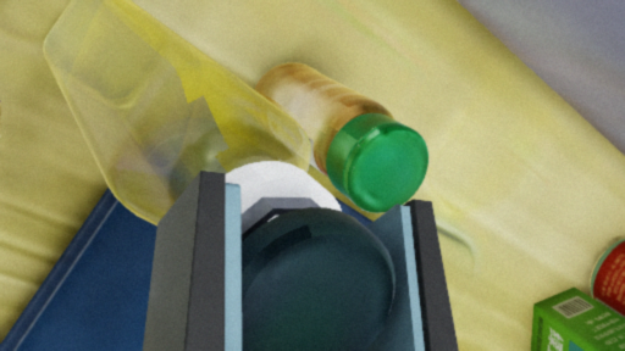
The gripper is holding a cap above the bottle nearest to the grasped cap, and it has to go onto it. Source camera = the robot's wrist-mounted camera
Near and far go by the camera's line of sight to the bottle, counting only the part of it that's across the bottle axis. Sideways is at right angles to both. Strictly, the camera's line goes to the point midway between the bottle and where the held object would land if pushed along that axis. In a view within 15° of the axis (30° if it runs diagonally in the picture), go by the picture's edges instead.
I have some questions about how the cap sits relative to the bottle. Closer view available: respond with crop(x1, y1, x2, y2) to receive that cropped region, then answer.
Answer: crop(170, 71, 450, 351)
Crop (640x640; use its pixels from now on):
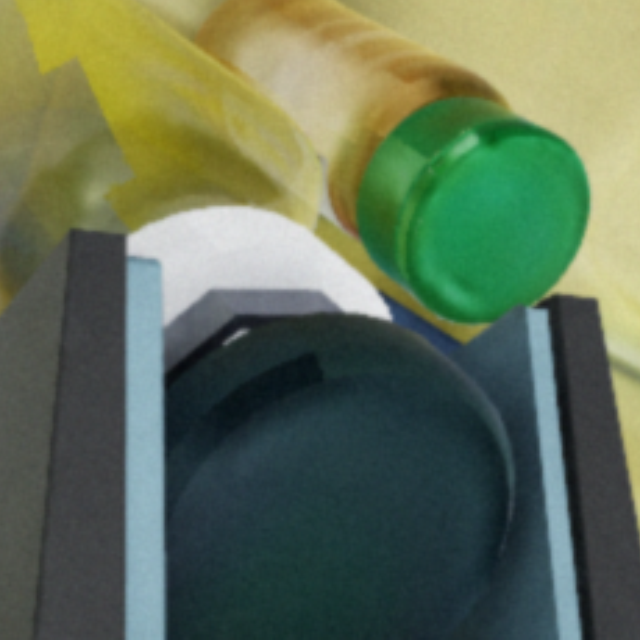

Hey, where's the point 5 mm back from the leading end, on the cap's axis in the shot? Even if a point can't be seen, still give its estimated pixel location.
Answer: (320, 522)

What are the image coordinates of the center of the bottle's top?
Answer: (264, 451)

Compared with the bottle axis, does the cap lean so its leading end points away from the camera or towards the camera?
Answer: Away

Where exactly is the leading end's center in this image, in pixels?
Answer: (298, 493)

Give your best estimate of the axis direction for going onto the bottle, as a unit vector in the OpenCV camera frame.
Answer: [-0.43, -0.36, 0.82]

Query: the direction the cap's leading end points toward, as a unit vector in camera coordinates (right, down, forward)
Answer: [-0.36, -0.30, 0.88]

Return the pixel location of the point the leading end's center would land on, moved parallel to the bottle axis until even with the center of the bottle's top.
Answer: (264, 453)

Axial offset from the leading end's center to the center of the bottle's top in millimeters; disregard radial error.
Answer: 6.8 mm

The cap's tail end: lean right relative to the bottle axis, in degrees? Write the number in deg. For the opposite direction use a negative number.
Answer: -1

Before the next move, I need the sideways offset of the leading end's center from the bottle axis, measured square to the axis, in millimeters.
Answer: 0.2 mm
